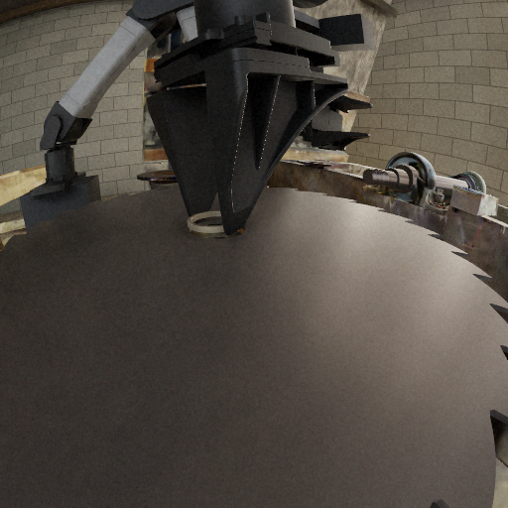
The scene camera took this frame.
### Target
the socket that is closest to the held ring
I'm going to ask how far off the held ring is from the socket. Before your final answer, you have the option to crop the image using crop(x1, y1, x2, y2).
crop(190, 200, 290, 300)
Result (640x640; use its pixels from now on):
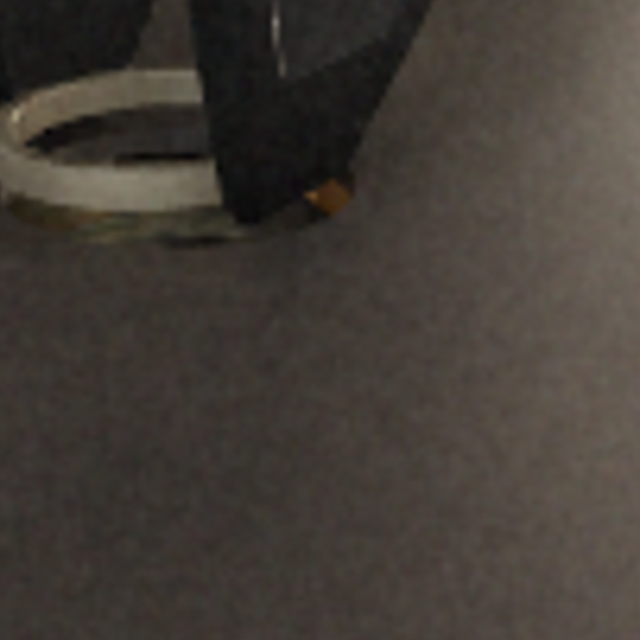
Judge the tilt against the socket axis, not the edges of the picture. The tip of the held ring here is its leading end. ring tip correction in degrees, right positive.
-2
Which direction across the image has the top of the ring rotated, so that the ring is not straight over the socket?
Left
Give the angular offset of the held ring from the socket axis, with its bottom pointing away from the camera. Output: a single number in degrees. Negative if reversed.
1
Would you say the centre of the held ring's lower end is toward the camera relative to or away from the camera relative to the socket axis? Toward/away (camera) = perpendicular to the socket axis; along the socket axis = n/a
Away
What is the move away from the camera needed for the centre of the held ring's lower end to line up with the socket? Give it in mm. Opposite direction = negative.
-4.1
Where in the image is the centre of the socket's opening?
[178, 183]
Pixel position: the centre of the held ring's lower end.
[160, 149]
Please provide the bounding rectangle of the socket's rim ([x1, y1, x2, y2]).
[2, 130, 355, 248]
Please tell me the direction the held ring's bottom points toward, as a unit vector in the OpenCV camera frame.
[-0.01, 0.90, 0.43]
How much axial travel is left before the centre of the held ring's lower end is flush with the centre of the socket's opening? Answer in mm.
1.7 mm
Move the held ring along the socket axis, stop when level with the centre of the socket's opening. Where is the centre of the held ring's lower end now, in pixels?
[160, 168]
